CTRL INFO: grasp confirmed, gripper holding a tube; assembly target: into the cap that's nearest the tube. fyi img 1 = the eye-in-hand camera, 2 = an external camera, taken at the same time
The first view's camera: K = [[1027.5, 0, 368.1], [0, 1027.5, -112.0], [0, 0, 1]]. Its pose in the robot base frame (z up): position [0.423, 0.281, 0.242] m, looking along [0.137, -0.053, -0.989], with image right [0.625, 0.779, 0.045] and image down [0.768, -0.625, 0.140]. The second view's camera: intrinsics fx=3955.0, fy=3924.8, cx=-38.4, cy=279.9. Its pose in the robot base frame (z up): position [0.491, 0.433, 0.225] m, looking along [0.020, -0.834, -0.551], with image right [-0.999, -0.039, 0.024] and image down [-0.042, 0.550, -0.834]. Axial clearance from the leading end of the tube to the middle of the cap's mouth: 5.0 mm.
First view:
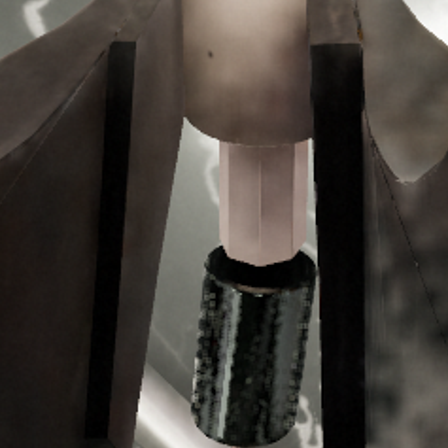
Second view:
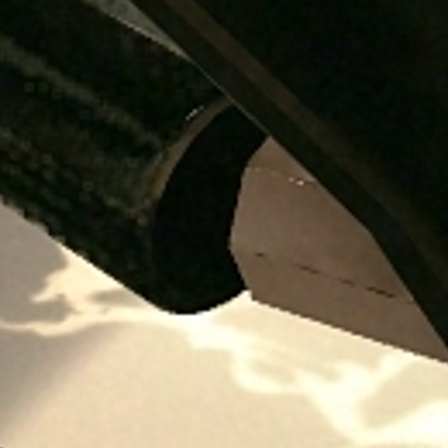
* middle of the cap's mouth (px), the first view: (261, 264)
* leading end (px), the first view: (263, 238)
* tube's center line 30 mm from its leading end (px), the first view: (264, 60)
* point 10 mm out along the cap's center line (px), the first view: (268, 203)
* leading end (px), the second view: (297, 206)
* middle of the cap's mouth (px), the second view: (234, 194)
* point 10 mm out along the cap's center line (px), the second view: (350, 264)
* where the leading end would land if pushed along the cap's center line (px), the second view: (239, 172)
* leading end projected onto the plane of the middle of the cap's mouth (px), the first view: (259, 269)
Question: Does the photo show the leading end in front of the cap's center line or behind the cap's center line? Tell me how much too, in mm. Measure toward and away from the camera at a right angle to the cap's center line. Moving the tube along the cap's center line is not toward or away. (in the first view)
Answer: in front, 2 mm
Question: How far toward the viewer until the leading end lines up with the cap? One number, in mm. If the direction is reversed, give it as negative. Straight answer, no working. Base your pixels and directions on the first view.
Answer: -2
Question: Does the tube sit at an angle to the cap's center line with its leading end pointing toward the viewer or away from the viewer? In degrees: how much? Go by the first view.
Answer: away, 11°
